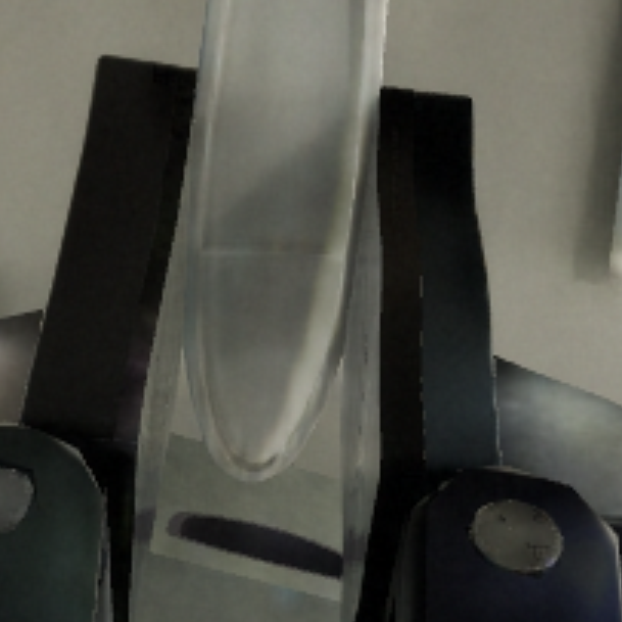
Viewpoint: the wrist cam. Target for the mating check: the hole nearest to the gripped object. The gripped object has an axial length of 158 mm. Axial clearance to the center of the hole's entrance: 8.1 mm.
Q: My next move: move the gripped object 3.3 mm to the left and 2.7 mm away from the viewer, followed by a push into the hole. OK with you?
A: No. That move goes the wrong way. Tilt the gripped object's back end 13.4° to the right and 5.3° away from the viewer, pivoting on its leading end. Move the gripped object 3.3 mm to the right and 2.7 mm away from the viewer. Then push it straight in.

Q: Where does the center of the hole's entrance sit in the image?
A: (263, 543)

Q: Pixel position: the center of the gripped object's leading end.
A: (250, 475)

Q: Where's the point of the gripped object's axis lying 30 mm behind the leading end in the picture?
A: (284, 160)

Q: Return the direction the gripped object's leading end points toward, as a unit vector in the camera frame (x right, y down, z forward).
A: [-0.10, 0.75, 0.65]

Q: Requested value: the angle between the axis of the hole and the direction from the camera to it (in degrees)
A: 50.9°

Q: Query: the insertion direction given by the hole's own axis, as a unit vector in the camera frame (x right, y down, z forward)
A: [-0.34, 0.73, 0.59]

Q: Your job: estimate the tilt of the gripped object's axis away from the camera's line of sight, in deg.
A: 48.9°

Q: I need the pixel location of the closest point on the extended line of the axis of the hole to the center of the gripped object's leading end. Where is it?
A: (296, 474)

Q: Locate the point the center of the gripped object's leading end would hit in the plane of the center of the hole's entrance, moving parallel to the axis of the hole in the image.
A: (219, 545)

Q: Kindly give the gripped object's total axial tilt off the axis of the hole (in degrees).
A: 14.4°
